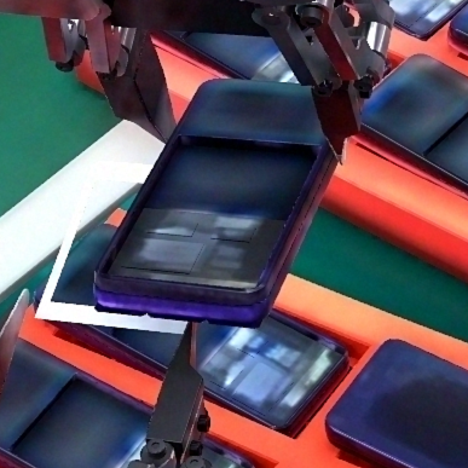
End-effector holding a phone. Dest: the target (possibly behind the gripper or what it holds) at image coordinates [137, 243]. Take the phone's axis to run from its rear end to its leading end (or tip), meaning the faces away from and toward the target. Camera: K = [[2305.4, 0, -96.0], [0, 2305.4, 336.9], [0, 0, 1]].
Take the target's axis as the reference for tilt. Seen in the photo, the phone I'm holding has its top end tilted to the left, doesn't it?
No
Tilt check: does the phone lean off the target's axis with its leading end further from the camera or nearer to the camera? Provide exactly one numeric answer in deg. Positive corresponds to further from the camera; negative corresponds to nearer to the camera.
-13
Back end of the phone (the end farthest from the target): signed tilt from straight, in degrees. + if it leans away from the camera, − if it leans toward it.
13°
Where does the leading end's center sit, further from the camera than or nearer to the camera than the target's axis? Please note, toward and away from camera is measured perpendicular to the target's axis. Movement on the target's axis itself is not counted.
nearer
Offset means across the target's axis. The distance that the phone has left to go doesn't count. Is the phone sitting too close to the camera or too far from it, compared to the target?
Too close
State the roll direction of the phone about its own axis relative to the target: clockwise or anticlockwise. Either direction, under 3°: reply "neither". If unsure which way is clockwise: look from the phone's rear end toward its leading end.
neither
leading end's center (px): [232, 210]
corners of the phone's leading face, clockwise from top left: [205, 106], [360, 117], [263, 331], [89, 312]
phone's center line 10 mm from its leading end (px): [230, 182]
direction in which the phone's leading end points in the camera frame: [0.13, 0.82, 0.55]
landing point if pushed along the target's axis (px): [236, 245]
